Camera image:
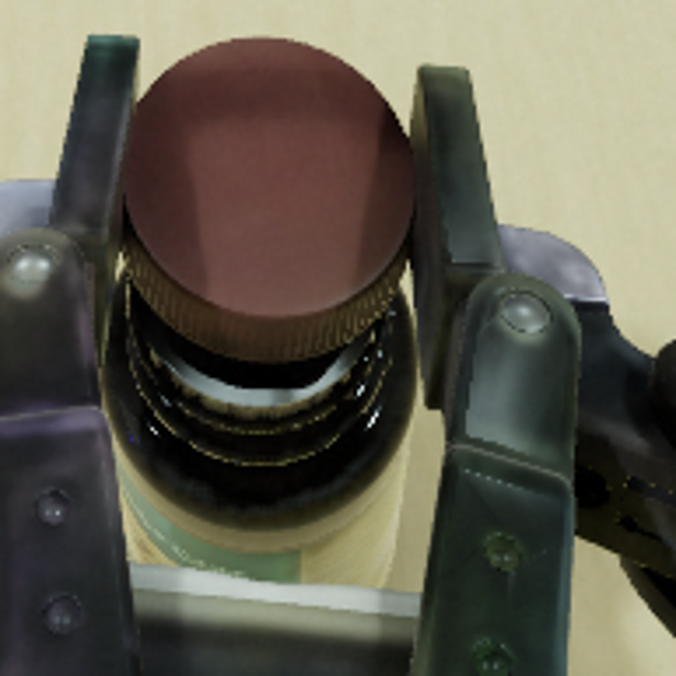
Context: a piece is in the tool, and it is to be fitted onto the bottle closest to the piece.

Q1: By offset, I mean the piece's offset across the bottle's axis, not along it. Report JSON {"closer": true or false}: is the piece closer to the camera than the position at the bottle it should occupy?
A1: {"closer": false}
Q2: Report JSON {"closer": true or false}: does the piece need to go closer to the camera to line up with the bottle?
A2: {"closer": true}
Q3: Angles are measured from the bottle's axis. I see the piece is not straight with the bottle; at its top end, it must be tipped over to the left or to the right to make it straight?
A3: It must be tipped to the left.
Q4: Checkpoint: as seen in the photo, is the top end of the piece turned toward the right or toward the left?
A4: right
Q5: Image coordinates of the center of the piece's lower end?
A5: (263, 204)
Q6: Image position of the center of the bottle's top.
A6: (256, 267)
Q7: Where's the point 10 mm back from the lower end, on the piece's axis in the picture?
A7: (268, 166)
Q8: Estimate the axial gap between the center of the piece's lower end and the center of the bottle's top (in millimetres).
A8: 3
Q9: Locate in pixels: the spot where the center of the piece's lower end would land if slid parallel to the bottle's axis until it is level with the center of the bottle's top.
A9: (263, 217)
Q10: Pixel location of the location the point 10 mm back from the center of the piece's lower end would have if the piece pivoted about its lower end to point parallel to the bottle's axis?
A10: (262, 165)
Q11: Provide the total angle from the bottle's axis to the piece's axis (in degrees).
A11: 4
